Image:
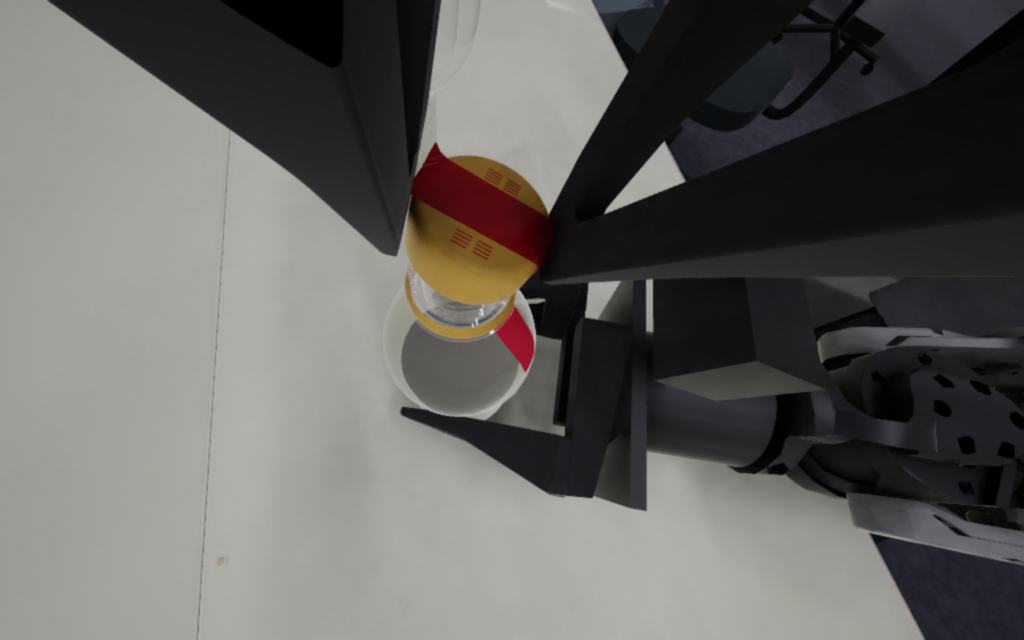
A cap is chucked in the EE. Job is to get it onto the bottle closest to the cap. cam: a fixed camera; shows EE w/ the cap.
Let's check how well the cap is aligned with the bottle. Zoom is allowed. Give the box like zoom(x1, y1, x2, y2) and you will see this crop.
zoom(360, 140, 590, 370)
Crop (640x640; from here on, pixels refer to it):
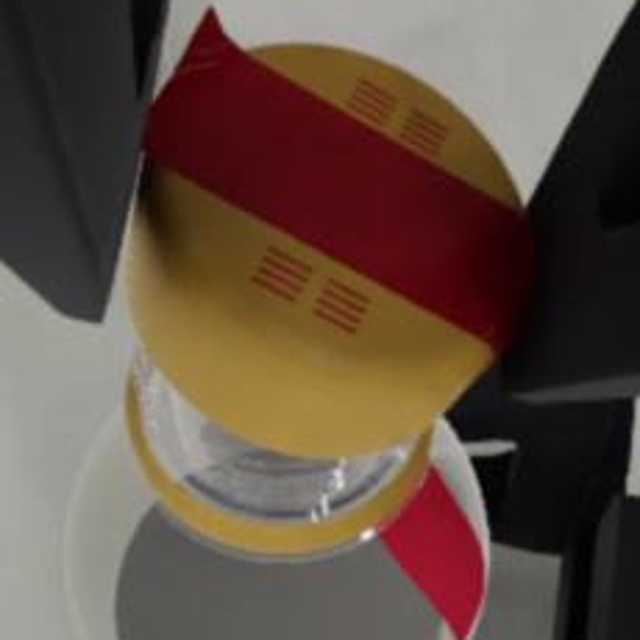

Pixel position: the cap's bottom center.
(311, 293)

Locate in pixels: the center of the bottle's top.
(284, 328)

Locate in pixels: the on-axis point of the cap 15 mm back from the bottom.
(367, 180)

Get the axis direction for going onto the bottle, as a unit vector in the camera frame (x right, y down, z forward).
[-0.15, 0.38, 0.91]

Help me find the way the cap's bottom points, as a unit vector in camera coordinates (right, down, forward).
[-0.36, 0.32, 0.88]

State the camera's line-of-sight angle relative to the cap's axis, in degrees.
35 degrees

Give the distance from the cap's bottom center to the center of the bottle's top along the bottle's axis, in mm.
6 mm

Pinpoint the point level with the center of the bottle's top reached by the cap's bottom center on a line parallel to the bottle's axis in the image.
(308, 329)

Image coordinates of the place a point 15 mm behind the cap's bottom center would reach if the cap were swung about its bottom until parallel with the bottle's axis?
(319, 165)

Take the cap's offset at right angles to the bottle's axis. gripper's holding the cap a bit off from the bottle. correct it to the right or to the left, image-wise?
to the left

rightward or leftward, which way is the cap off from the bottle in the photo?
rightward

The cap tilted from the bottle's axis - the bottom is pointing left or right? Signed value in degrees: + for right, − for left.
-13

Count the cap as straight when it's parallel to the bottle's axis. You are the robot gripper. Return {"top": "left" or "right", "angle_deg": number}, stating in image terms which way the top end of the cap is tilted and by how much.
{"top": "right", "angle_deg": 13}

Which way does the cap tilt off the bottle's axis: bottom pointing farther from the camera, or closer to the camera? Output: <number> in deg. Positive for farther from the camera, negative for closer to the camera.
2

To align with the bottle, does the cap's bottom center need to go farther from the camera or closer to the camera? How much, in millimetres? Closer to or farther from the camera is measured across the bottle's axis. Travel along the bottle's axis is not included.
0 mm

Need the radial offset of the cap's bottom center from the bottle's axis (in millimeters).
2 mm
